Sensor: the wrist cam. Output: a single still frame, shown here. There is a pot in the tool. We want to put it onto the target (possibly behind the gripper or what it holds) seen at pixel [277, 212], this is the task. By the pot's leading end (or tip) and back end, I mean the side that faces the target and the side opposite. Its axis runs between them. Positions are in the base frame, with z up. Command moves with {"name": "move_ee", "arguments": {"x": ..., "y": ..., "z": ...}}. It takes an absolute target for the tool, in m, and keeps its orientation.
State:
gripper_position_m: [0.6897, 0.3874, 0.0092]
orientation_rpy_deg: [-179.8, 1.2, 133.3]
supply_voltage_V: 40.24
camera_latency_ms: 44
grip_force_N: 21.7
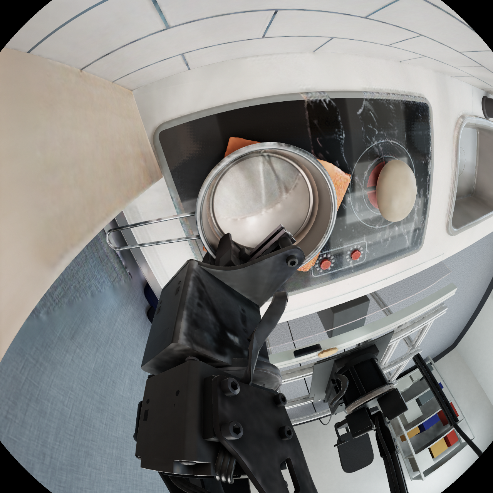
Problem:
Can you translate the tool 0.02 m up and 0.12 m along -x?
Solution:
{"name": "move_ee", "arguments": {"x": 0.5697, "y": 0.3874, "z": 0.0292}}
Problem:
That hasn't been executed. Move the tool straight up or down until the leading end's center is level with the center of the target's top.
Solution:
{"name": "move_ee", "arguments": {"x": 0.6897, "y": 0.3874, "z": 0.0068}}
